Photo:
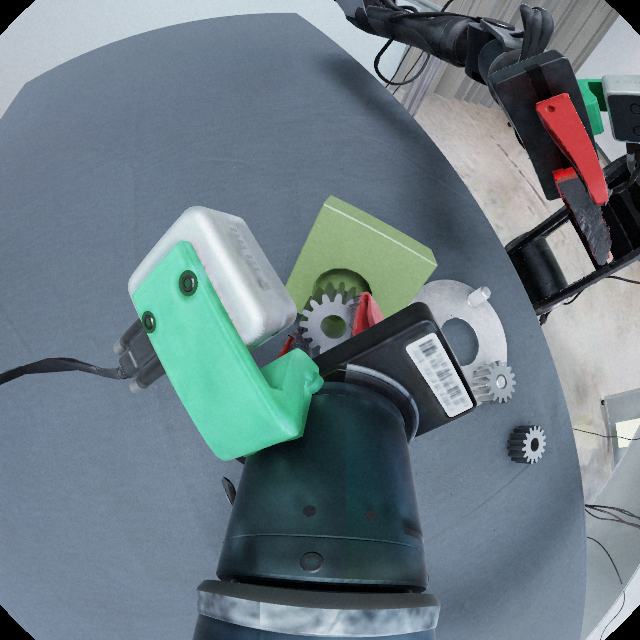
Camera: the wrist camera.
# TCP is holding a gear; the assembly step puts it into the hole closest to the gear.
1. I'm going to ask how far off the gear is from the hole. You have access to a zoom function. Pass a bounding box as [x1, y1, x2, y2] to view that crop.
[270, 250, 400, 380]
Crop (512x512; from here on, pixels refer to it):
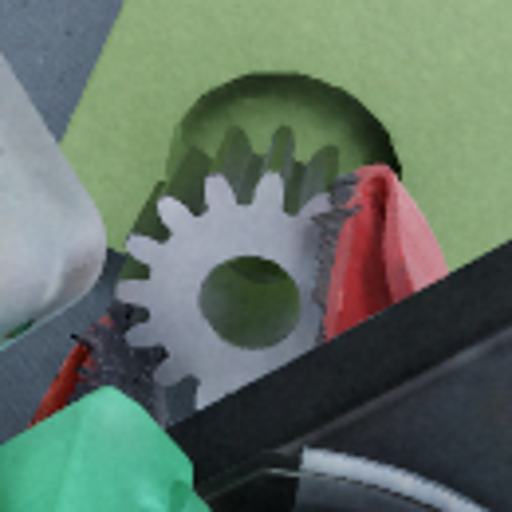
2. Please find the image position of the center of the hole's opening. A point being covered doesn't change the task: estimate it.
[282, 179]
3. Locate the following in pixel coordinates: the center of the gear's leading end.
[265, 242]
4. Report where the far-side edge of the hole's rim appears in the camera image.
[258, 274]
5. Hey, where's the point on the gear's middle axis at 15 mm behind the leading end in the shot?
[256, 276]
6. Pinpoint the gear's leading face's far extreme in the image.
[238, 348]
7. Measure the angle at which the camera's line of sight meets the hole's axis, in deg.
31
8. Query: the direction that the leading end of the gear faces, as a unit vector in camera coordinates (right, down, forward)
[0.15, -0.39, 0.91]
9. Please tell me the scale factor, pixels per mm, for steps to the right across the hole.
5.5
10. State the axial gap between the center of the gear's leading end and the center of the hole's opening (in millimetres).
17
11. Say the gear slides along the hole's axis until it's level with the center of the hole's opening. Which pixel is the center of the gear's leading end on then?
[277, 192]
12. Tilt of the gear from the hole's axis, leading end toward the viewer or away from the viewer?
away
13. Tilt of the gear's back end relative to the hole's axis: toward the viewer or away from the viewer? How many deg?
12° toward
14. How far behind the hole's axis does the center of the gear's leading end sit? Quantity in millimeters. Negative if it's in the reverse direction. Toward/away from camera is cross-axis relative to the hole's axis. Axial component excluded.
+3
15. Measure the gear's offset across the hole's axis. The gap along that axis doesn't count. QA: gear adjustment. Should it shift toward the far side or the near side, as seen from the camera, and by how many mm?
Near side, 3 mm
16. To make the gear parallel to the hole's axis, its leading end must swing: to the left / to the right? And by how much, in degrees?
0°
